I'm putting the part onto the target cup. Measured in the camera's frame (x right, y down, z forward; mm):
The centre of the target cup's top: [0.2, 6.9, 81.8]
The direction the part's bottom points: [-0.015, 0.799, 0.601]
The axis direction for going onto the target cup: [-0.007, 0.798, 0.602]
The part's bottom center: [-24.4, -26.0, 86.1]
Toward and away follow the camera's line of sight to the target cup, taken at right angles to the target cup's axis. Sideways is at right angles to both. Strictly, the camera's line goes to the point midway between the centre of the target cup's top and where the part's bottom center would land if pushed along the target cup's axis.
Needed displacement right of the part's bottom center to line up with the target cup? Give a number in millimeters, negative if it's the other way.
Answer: 20.7
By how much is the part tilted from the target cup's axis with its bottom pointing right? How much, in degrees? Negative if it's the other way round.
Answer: 0
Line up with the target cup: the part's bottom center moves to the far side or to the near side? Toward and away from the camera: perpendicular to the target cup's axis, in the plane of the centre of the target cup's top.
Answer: Near side
